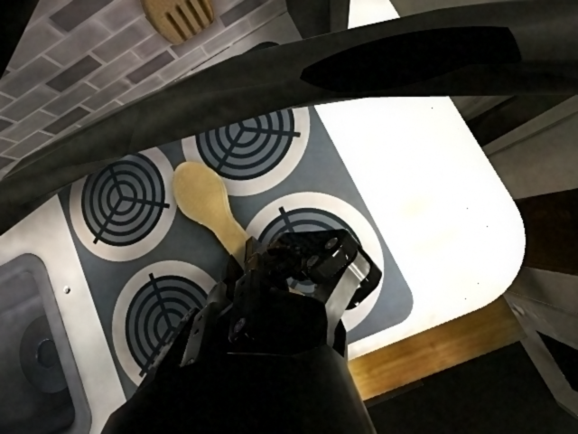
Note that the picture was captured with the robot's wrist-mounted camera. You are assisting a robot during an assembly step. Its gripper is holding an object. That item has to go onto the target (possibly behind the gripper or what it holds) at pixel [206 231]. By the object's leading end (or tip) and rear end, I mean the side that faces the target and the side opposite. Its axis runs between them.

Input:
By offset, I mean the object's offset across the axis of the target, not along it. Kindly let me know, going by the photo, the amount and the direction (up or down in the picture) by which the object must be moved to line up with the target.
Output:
Up, 10.1 mm
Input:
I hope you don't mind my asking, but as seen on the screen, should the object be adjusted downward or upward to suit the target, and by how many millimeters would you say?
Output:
Upward, 10.1 mm
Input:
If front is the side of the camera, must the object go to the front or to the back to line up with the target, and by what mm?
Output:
To the back, 31.7 mm.
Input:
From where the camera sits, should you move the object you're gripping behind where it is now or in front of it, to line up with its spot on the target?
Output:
Behind
